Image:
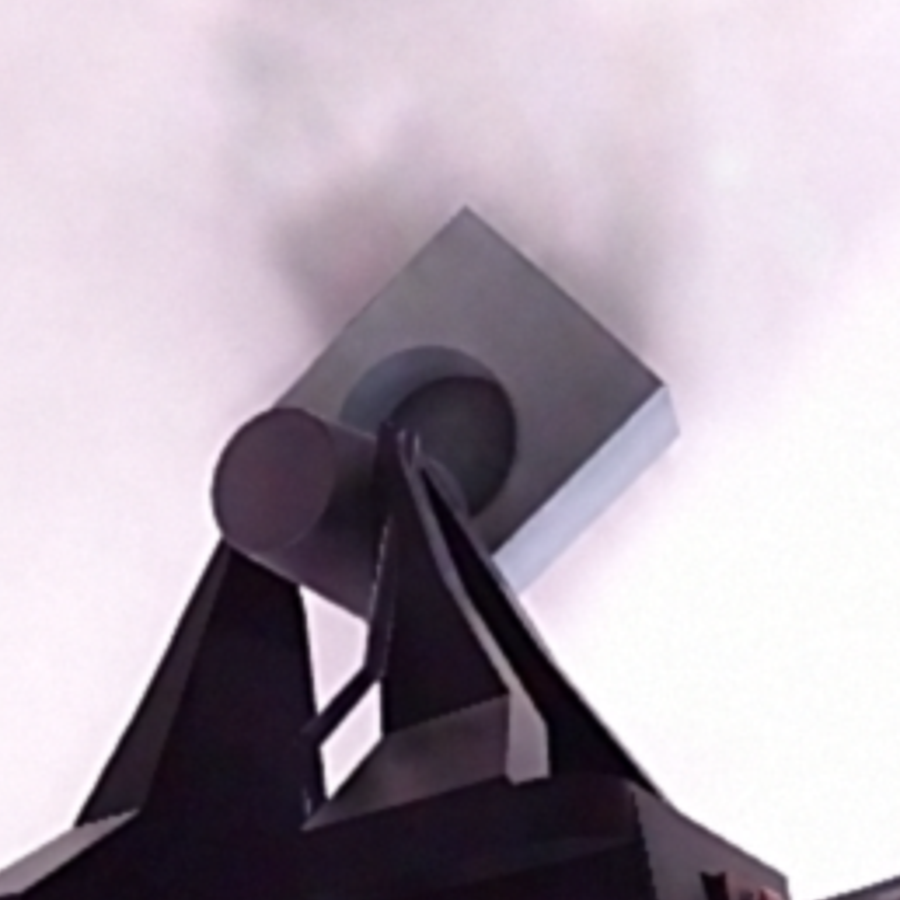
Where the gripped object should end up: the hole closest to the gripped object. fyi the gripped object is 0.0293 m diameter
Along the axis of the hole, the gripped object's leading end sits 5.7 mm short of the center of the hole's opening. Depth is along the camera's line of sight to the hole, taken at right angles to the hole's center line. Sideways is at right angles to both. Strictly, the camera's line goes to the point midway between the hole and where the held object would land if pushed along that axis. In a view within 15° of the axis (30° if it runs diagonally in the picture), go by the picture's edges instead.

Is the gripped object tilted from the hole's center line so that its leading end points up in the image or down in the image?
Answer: Down

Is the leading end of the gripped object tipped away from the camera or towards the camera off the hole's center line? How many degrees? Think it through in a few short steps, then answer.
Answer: Leading end at (389, 536)
30 mm back along its center line: (288, 488)
If it were straight, that would be at (315, 515)
The difference has a component of 37.4 px away from the camera
At about 6.39 px/mm, that's 37.4 / 6.39 = 5.9 mm
Its back end leans asin(5.9 / 30) = 11° that way, so its leading end points towards the camera
So: 11° towards
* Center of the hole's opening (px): (422, 439)
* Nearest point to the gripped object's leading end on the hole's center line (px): (411, 432)
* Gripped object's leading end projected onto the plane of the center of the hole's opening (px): (401, 539)
